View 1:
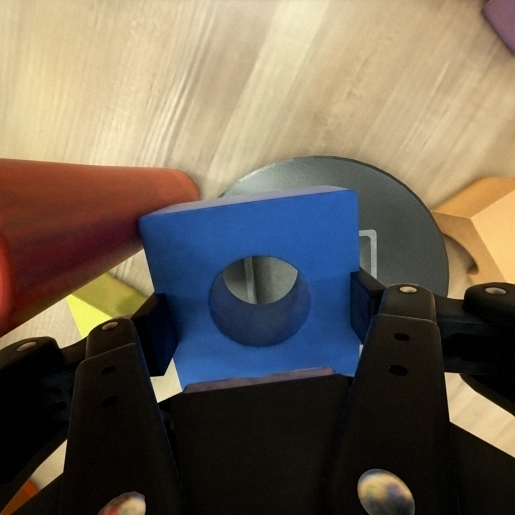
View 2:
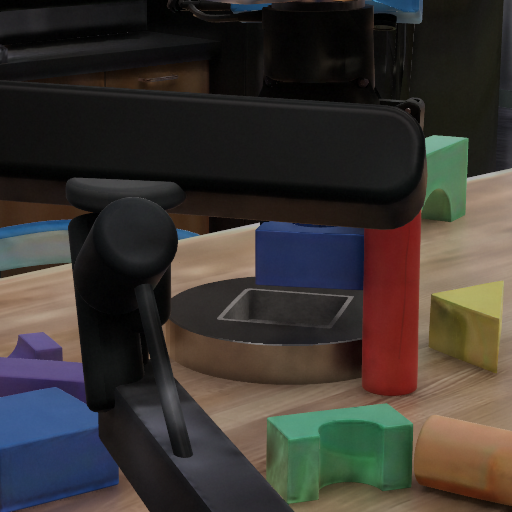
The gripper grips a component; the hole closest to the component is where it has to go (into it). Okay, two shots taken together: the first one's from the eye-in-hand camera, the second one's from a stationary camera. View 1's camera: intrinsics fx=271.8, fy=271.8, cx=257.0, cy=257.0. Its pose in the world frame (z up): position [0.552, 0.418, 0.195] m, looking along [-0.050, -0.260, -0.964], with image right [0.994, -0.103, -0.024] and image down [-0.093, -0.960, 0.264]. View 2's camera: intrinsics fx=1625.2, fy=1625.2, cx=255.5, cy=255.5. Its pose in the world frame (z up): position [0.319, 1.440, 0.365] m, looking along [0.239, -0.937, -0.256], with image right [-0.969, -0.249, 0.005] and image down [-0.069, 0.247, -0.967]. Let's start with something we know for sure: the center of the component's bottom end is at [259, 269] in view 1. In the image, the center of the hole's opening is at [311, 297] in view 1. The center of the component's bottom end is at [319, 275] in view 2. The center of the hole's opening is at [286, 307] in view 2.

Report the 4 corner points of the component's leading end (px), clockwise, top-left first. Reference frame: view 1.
[169, 204], [330, 182], [336, 326], [199, 341]
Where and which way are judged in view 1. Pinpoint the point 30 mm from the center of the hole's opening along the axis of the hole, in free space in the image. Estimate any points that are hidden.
[321, 319]
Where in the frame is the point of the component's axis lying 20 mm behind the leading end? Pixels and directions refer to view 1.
[259, 285]
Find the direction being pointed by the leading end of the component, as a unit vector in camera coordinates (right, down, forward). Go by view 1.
[0.00, -0.30, 0.95]
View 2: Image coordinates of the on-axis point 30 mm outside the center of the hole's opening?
[287, 267]
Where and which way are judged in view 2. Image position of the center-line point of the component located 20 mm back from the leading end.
[319, 247]
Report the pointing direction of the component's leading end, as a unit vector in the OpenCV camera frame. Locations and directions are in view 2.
[0.00, 0.98, 0.21]
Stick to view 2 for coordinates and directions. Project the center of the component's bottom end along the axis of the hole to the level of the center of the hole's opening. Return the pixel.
[318, 324]
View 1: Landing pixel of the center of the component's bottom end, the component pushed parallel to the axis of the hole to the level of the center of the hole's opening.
[260, 252]
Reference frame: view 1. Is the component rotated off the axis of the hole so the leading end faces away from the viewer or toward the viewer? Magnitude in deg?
3 deg toward
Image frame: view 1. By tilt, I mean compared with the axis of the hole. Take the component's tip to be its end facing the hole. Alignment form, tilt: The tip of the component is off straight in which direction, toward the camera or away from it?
The tip is off straight by 3° toward the camera.
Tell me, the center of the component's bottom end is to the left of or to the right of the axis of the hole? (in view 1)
left
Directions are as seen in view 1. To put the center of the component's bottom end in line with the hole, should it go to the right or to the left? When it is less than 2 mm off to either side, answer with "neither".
right
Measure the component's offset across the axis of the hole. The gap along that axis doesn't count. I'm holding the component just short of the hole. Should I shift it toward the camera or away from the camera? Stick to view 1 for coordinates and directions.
I should shift it away from the camera.
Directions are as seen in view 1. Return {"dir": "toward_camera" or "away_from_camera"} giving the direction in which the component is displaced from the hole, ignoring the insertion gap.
{"dir": "toward_camera"}
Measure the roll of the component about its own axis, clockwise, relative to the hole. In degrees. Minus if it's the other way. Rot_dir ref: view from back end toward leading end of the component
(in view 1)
-1
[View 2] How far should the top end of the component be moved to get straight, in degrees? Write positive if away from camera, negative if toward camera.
-3°
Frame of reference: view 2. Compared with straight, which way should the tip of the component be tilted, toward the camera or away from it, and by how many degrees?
Away from the camera, 3°
